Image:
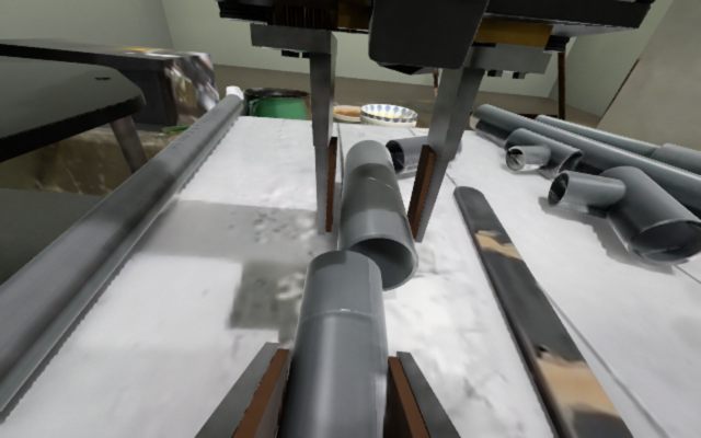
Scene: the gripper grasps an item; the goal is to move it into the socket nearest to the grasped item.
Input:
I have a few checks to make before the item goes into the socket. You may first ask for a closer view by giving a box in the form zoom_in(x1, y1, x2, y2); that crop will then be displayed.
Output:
zoom_in(120, 68, 490, 438)
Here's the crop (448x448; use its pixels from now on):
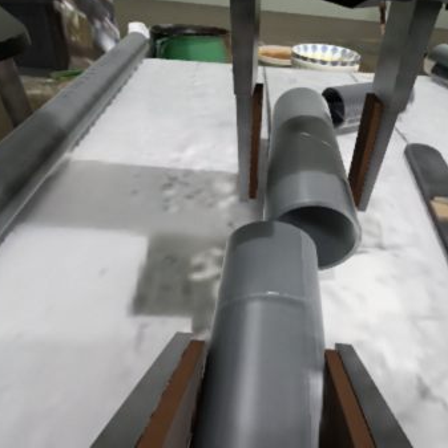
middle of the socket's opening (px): (311, 238)
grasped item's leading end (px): (271, 251)
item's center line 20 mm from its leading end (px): (266, 316)
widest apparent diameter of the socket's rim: 89 px
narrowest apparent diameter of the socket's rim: 62 px
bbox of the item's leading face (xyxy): [225, 220, 316, 277]
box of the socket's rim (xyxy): [267, 205, 356, 266]
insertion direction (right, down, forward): [0.02, -0.60, 0.80]
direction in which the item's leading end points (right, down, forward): [0.04, -0.64, 0.77]
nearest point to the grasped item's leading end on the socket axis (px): (313, 262)
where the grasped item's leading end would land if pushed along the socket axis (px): (272, 228)
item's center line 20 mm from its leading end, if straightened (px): (267, 314)

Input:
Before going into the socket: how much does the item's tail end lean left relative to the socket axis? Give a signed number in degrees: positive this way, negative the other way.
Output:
1

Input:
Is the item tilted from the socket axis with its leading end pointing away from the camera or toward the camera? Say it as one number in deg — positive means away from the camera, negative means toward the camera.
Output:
-3

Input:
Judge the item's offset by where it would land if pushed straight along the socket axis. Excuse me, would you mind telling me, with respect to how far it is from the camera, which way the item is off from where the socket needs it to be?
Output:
Too near the camera

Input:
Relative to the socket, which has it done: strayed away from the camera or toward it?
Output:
toward
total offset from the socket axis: 14 mm
